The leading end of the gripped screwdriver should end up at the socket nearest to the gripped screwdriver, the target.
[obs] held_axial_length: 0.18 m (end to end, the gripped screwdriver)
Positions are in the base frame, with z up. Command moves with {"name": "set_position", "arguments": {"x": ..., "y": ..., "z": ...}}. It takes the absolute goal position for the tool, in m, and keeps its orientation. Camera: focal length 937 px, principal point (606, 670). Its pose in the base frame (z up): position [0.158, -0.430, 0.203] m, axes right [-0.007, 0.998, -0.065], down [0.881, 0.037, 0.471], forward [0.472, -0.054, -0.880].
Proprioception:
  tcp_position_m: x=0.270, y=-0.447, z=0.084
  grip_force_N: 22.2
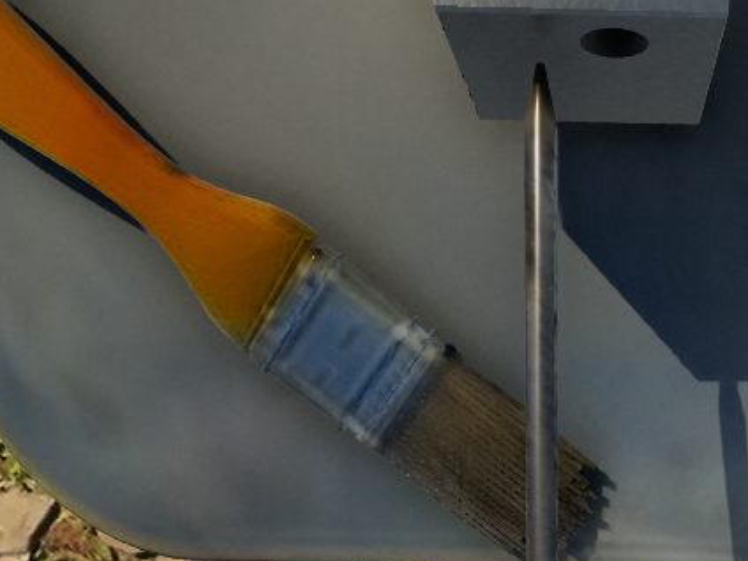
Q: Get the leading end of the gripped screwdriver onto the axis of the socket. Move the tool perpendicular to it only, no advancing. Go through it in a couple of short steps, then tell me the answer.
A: Now at x=0.270, y=-0.447, z=0.084
Move by x=0.000, y=0.010, z=0.001
x: 0.270 + 0.000 = 0.270
y: -0.447 + 0.010 = -0.437
z: 0.084 + 0.001 = 0.085
=> {"name": "set_position", "arguments": {"x": 0.270, "y": -0.437, "z": 0.085}}
